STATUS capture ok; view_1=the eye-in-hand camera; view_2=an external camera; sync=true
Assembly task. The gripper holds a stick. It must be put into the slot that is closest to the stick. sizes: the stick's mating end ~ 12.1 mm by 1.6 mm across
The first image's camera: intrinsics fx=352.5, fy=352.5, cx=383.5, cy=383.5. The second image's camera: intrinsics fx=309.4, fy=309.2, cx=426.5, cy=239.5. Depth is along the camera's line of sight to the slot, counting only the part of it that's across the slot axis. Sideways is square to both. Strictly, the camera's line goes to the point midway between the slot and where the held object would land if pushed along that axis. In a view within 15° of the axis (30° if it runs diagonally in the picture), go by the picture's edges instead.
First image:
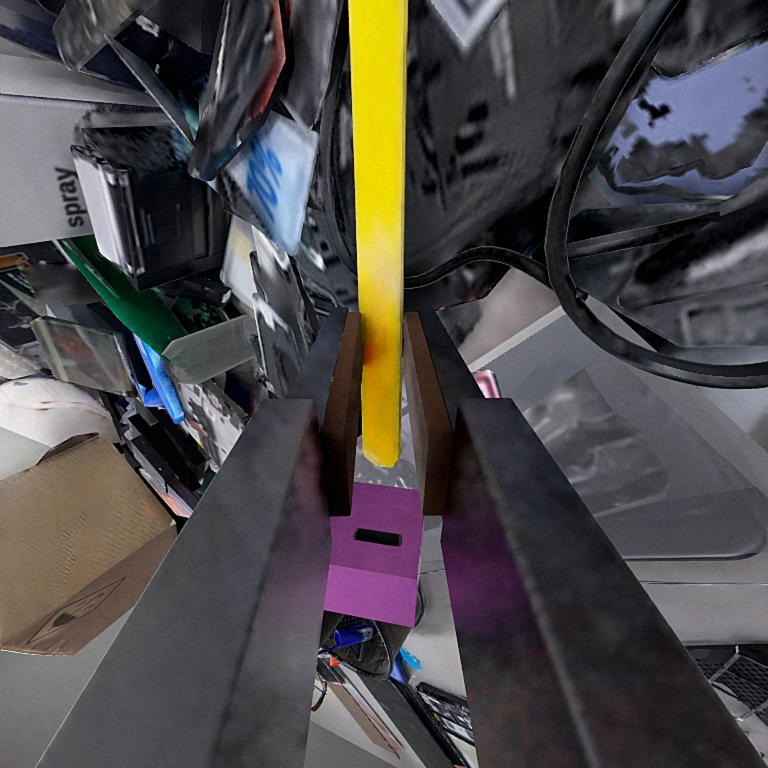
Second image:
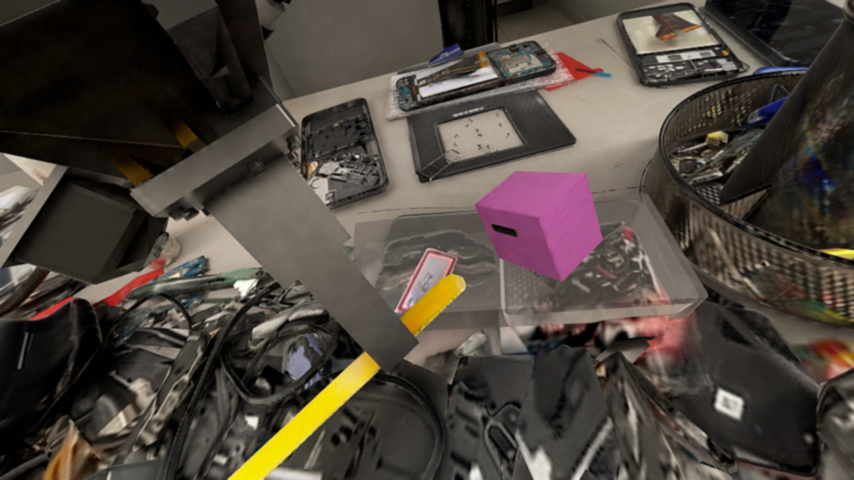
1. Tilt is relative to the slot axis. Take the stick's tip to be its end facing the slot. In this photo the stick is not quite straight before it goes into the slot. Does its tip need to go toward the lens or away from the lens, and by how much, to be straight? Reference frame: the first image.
Away from the lens, 2°

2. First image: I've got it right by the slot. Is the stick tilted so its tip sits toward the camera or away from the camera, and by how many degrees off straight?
Tip toward the camera, 2°

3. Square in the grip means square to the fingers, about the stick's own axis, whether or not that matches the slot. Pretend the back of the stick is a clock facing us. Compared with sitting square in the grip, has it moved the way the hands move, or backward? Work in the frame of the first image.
It has moved the way the hands move, 27°.

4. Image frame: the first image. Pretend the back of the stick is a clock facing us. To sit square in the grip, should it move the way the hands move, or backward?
It should move backward, 27°.

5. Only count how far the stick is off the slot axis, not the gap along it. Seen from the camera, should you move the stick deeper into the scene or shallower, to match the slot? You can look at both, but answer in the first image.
Shallower

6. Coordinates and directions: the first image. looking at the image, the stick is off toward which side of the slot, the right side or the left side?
the right side

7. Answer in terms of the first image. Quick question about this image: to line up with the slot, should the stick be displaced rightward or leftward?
It should be displaced leftward.

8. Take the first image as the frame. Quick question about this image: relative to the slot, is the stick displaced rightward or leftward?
It's displaced rightward.

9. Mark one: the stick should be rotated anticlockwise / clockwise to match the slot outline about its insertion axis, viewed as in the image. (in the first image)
anticlockwise
